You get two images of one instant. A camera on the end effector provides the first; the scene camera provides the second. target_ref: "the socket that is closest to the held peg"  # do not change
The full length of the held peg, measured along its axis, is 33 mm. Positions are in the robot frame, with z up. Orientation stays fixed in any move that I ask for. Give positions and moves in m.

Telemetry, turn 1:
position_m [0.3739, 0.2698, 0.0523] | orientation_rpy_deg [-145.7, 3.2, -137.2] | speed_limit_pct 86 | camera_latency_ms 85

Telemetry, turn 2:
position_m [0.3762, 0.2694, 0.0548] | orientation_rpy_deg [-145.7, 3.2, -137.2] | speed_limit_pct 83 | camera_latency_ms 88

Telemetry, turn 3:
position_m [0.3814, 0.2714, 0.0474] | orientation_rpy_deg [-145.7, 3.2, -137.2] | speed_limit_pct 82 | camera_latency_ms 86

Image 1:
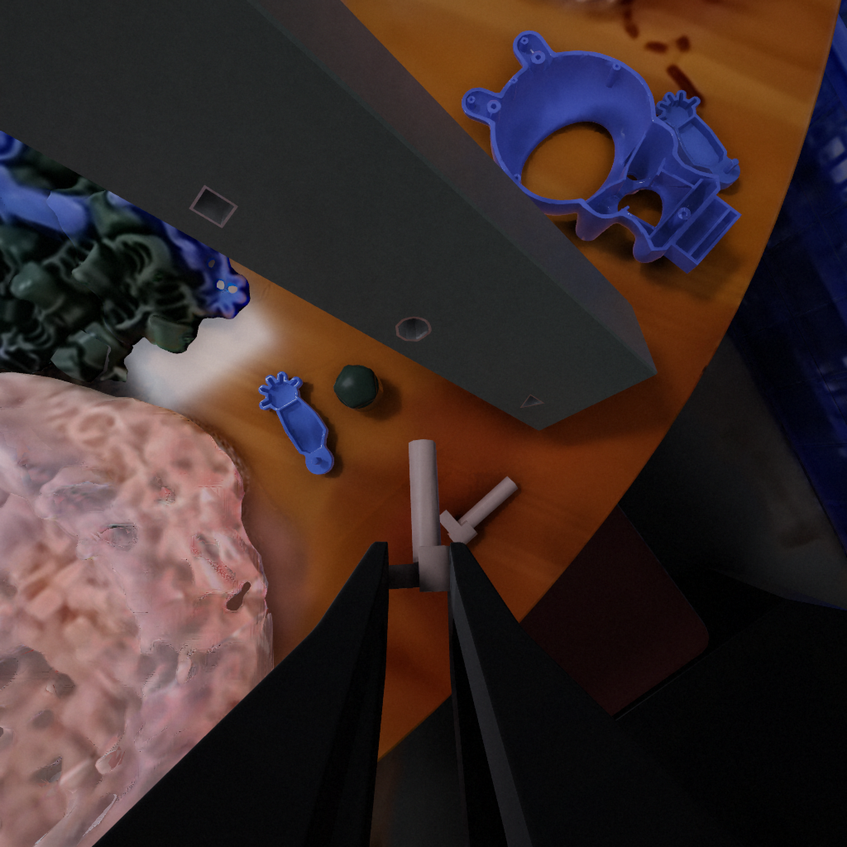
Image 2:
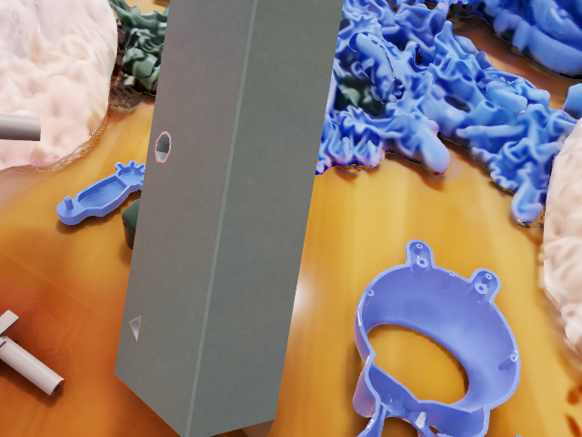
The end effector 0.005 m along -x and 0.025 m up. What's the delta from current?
[-0.0050, 0.0000, 0.0250]
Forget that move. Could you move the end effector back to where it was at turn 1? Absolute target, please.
[0.3739, 0.2698, 0.0523]
